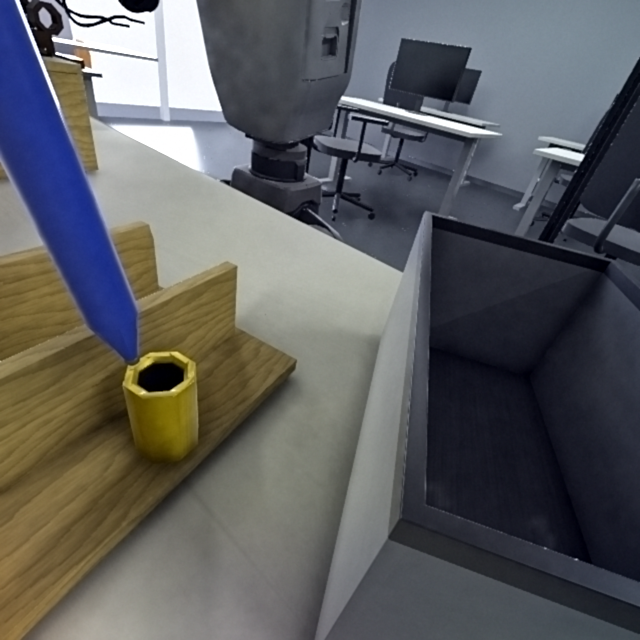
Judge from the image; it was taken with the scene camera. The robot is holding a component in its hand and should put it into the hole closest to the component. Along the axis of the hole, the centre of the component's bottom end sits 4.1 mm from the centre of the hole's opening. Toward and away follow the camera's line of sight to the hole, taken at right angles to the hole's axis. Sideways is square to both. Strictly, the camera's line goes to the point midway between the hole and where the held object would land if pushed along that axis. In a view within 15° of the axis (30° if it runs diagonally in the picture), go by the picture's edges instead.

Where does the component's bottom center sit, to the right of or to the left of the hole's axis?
left
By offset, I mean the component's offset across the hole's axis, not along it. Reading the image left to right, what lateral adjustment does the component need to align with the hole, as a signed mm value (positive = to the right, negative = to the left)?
+6 mm
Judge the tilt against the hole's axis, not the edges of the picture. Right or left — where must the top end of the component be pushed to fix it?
It must be pushed to the right.
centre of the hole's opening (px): (160, 373)
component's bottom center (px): (134, 363)
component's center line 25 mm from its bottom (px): (96, 278)
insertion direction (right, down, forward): [-0.17, 0.80, 0.57]
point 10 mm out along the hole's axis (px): (157, 344)
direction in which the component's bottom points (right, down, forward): [-0.01, 0.78, 0.63]
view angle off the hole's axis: 46.2°
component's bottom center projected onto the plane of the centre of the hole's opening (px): (136, 375)
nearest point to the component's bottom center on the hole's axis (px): (159, 361)
